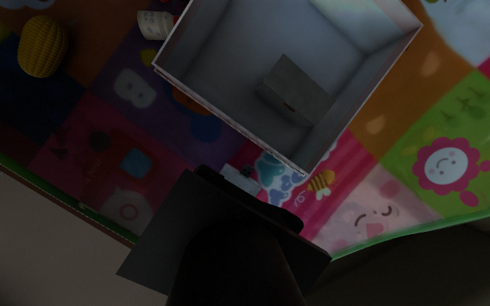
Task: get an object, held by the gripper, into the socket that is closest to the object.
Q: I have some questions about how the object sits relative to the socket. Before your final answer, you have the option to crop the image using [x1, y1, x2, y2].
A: [200, 80, 340, 220]
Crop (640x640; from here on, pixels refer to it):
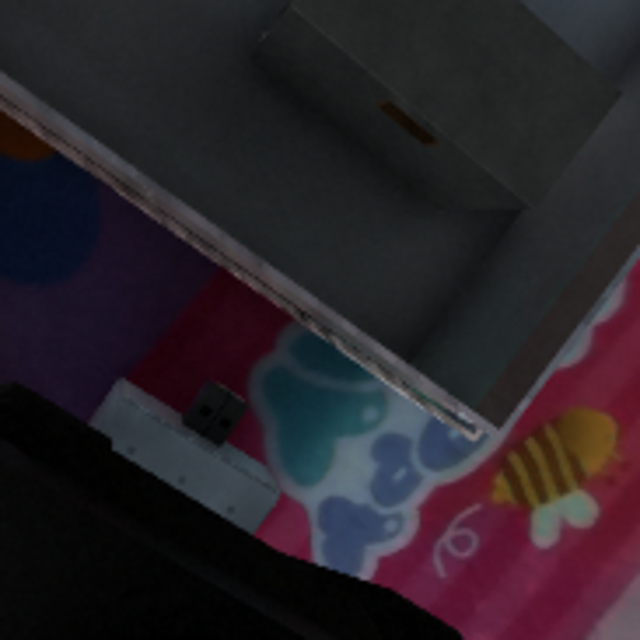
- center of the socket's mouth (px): (407, 123)
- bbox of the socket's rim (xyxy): [378, 101, 437, 144]
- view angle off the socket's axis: 72°
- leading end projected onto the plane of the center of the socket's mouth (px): (421, 129)

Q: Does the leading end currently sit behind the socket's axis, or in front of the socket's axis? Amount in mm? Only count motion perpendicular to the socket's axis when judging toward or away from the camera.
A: Can't tell exactly from this view: probably between 10.0 mm in front and 1.0 mm behind. I'd look again from closer, or from another side.

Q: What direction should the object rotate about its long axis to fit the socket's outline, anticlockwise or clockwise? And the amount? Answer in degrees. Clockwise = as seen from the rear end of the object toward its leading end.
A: Unclear from this view: somewhere between 12° clockwise and 24° anticlockwise. I'd look again from closer, or from another side.

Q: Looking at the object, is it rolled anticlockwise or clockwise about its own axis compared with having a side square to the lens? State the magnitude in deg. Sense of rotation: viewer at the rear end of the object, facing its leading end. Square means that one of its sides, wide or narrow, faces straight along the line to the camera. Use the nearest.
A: Unclear from this view: probably between 43° clockwise and 8° clockwise. A closer look or another angle would help.

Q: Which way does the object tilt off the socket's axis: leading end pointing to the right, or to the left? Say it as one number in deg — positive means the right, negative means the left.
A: -2

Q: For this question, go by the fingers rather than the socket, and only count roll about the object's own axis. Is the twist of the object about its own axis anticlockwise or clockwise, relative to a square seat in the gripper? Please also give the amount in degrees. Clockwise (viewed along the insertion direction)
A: Unclear from this view: somewhere between 13° clockwise and 22° anticlockwise. A closer look or another angle would help.
